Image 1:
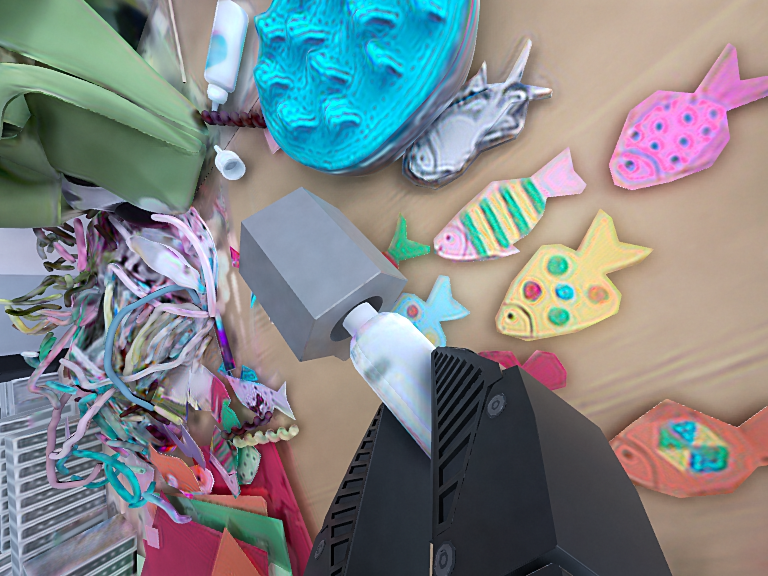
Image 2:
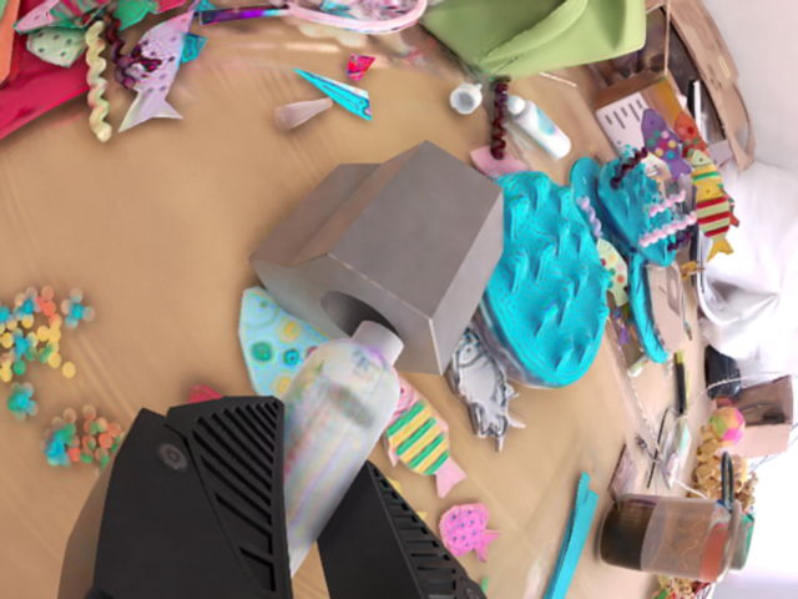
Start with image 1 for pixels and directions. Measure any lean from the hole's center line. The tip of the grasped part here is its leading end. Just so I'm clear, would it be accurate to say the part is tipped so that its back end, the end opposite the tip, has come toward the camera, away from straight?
No
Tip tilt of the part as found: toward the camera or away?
As found, the tip is tilted 2° toward the camera.
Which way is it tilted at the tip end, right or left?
left
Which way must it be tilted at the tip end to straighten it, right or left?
right
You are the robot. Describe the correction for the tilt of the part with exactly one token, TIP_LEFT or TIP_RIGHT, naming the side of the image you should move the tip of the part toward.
TIP_RIGHT
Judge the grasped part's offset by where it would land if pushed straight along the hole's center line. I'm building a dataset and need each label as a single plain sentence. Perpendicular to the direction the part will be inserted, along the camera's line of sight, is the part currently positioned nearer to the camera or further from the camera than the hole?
It is positioned nearer to the camera.
